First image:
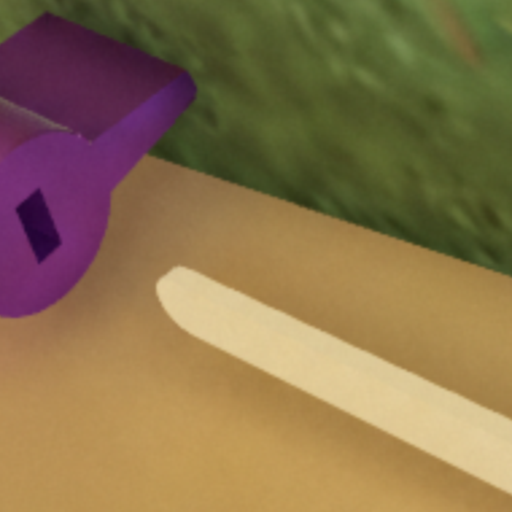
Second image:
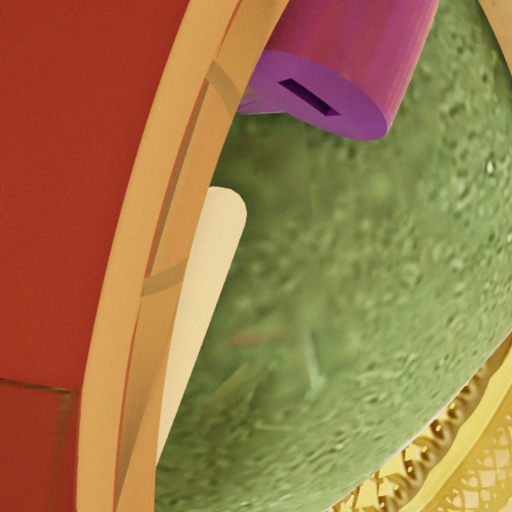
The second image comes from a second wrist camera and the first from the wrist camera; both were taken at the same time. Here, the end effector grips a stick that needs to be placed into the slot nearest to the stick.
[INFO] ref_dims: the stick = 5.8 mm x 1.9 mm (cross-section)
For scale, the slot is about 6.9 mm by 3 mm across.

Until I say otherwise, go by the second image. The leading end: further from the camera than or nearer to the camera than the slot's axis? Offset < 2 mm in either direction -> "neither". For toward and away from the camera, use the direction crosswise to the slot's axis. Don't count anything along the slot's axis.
neither

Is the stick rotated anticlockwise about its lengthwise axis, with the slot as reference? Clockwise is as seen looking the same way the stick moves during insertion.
No

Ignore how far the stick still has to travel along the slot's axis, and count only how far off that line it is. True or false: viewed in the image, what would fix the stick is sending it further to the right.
True

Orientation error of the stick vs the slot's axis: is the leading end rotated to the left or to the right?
Left

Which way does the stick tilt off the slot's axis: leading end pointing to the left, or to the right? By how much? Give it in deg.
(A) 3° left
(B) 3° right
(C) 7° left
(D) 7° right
C
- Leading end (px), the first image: (166, 290)
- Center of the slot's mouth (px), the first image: (39, 226)
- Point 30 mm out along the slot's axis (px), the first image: (294, 356)
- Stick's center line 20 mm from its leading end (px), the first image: (330, 370)
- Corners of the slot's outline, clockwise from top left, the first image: (15, 208), (39, 187), (62, 243), (38, 264)
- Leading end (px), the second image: (226, 188)
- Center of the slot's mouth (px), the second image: (309, 98)
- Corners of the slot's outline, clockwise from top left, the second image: (277, 82), (291, 78), (341, 115), (325, 116)
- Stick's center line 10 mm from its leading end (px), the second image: (196, 277)
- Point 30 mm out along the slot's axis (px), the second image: (187, 345)
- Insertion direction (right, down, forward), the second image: [0.42, -0.86, -0.30]
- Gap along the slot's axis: 13 mm
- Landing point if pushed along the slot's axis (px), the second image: (278, 84)
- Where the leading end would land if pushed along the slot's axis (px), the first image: (63, 237)
